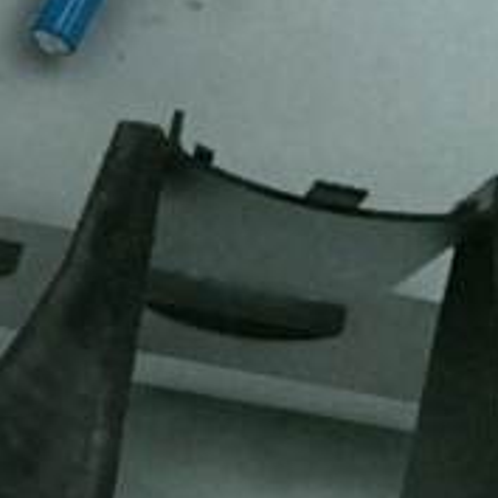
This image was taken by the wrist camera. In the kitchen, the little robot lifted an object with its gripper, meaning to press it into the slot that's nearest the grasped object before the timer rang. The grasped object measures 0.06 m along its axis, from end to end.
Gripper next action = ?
Swing the object's top 3° right and 3° toward the top of the picture, pivoting on its bottom. Move the object 1 mm left and 1 mm toward the bottom of the picture. Then guide it straight in.
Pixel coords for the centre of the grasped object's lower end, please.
(269, 265)
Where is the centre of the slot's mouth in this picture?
(233, 309)
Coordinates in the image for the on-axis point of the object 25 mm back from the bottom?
(294, 232)
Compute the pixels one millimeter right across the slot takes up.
5.8
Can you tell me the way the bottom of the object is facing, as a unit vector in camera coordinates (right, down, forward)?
[-0.18, 0.30, 0.94]
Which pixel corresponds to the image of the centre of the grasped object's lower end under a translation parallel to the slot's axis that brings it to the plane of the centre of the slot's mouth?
(236, 305)
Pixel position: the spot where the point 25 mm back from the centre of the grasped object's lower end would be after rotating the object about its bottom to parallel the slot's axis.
(304, 222)
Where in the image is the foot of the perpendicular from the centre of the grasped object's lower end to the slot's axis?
(265, 270)
